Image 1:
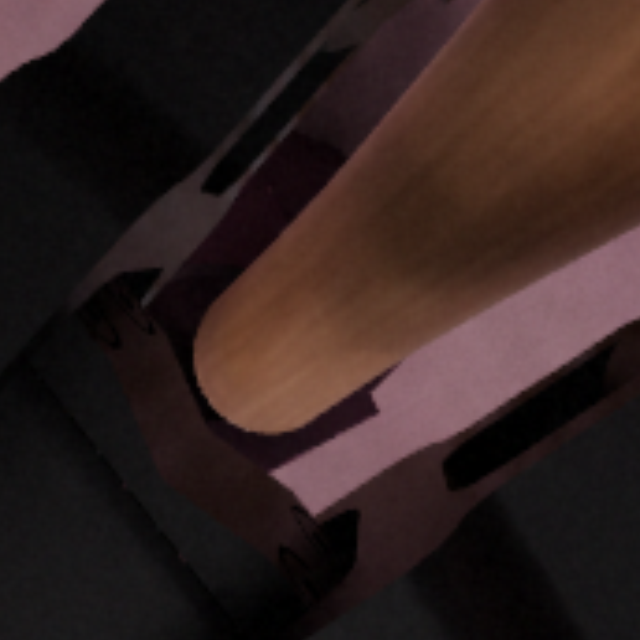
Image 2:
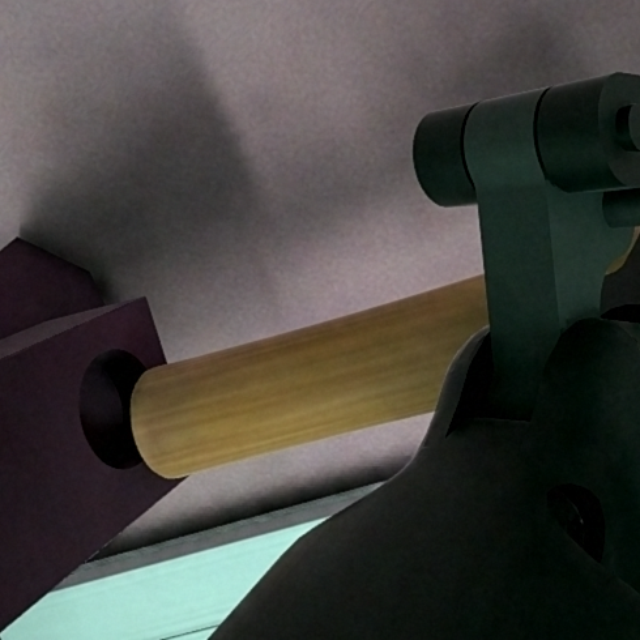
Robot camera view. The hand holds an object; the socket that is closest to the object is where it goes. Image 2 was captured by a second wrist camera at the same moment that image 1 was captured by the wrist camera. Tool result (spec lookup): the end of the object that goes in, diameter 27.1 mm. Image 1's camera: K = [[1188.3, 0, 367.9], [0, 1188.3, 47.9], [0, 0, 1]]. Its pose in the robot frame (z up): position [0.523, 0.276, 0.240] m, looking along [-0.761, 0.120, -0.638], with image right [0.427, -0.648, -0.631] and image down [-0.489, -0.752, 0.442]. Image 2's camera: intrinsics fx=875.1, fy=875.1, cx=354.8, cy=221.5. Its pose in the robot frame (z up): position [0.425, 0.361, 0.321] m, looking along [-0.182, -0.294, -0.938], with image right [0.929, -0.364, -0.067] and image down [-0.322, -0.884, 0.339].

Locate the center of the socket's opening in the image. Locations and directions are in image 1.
(212, 339)

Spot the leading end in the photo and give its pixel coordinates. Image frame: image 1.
(265, 357)

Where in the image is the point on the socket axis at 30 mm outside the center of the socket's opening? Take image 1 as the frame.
(242, 309)

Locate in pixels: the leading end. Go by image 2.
(159, 423)

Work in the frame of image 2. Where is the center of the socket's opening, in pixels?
(121, 408)

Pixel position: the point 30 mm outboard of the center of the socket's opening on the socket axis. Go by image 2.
(225, 387)

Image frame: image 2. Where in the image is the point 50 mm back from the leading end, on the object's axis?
(346, 374)

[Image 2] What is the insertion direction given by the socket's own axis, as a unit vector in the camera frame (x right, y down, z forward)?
[-0.89, 0.24, 0.39]

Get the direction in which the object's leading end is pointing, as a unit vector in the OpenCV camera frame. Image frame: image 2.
[-0.91, 0.29, 0.28]

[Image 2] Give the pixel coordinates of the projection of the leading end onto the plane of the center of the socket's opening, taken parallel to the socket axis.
(145, 426)

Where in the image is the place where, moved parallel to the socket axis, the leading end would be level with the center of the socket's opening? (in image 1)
(260, 361)

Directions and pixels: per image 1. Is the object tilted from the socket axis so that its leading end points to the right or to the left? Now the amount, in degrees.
left, 5°

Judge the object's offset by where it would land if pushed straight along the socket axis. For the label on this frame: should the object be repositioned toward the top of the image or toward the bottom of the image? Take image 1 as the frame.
Top

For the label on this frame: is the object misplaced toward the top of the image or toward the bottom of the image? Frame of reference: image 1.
Bottom

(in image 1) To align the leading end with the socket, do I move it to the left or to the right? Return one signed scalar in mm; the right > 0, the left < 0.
-9.0

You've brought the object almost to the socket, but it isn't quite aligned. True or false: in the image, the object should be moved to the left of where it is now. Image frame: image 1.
True

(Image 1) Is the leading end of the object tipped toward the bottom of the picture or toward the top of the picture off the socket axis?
down

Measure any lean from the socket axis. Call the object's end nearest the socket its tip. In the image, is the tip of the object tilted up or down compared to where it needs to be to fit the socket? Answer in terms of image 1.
down
